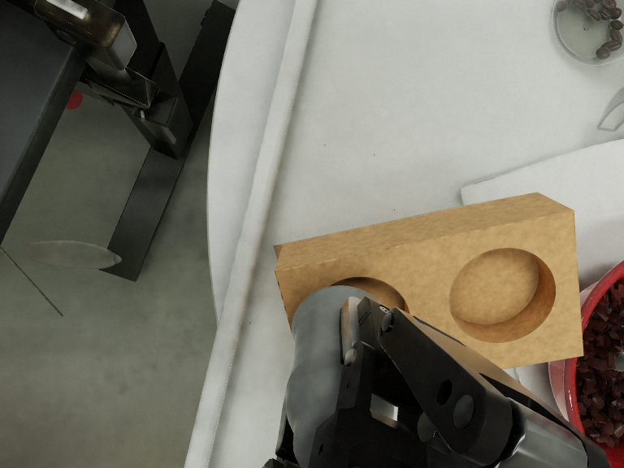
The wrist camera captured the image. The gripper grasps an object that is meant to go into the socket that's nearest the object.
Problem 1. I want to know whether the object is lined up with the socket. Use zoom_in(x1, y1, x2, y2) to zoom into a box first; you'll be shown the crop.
zoom_in(240, 160, 490, 410)
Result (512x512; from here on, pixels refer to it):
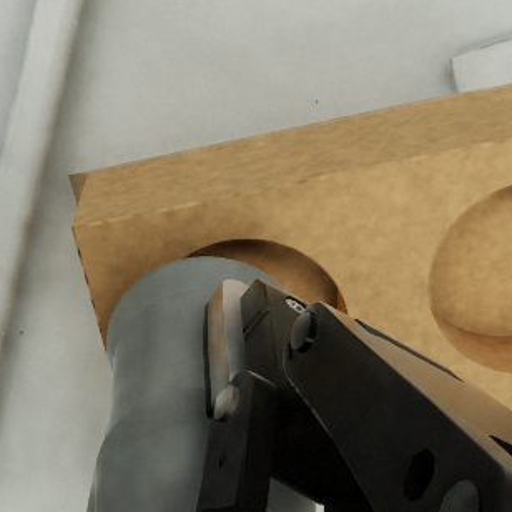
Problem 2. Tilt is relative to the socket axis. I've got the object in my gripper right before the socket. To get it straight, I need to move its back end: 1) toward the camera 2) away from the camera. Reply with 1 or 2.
1
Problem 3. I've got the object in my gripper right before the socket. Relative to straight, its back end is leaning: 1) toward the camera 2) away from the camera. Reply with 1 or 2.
2
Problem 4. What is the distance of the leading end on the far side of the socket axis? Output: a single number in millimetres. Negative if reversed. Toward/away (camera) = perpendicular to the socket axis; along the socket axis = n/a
-2.0
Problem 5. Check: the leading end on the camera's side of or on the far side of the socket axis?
camera's side
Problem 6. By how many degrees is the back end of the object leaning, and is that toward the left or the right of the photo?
2°, toward the left.
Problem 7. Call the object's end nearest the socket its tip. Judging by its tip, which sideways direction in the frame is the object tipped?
Right
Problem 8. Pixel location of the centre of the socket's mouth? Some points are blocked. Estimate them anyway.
(245, 334)
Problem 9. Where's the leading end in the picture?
(207, 345)
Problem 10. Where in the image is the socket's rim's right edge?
(349, 327)
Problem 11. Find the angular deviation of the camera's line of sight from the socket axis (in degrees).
29
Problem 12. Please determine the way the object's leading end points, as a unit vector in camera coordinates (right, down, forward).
[0.07, -0.36, 0.93]
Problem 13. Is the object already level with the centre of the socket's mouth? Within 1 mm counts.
no
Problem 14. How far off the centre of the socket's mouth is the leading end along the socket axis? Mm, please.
7.5 mm
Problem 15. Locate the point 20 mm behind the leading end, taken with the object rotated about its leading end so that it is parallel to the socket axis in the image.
(209, 395)
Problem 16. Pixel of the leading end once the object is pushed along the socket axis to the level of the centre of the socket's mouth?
(206, 328)
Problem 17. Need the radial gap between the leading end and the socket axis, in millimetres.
8.9
